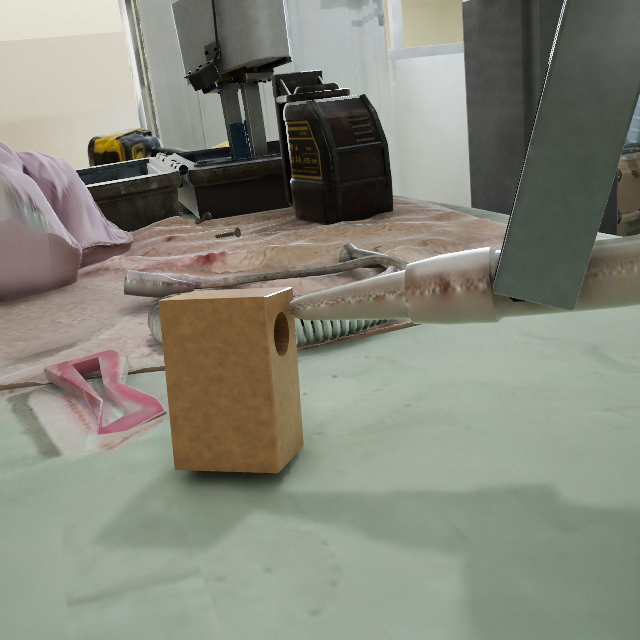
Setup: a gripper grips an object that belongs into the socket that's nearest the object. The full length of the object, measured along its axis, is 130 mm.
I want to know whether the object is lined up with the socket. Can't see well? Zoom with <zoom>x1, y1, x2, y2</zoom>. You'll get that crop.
<zoom>230, 210, 470, 450</zoom>
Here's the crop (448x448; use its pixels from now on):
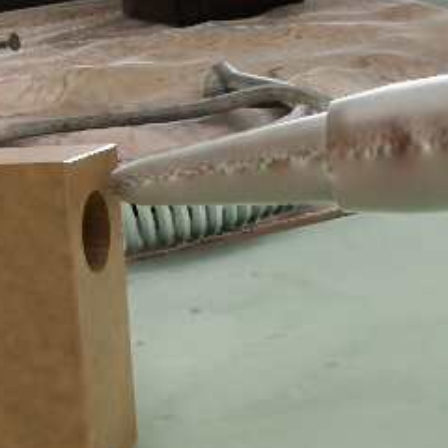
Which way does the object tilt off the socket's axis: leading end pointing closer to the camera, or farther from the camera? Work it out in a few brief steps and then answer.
If it were straight, the object would be seen about 72° from end-on
It's seen about 69° from end-on
Its tail end leans 72 - 69 = 3° closer to the camera, so its leading end points farther from the camera
Answer: Farther
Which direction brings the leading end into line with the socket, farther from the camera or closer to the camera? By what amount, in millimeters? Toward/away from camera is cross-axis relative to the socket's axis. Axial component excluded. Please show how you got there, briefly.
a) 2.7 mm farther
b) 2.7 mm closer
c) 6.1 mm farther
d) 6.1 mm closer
Leading end at (117,185), socket at (96,232)
Gap along the axis ≈ 1.5 mm
Pushed straight in, it lands at (107,185)
Its miss has a component of 12.6 px farther from the camera
Scale that way ≈ 2.05 px/mm
Offset = 12.6 / 2.05 = 6.1 mm
Answer: d
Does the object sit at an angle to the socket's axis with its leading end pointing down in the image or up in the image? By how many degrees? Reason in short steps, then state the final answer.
Leading end at (117,185)
30 mm back along its center line: (304,160)
If it were straight, that would be at (308,179)
The difference has a component of 18.9 px up in the image
At about 6.71 px/mm, that's 18.9 / 6.71 = 2.8 mm
Its tail end leans asin(2.8 / 30) = 5° that way, so its leading end points down in the image
Answer: 5° down
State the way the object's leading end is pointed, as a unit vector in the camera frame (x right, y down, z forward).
[-0.94, 0.12, 0.32]
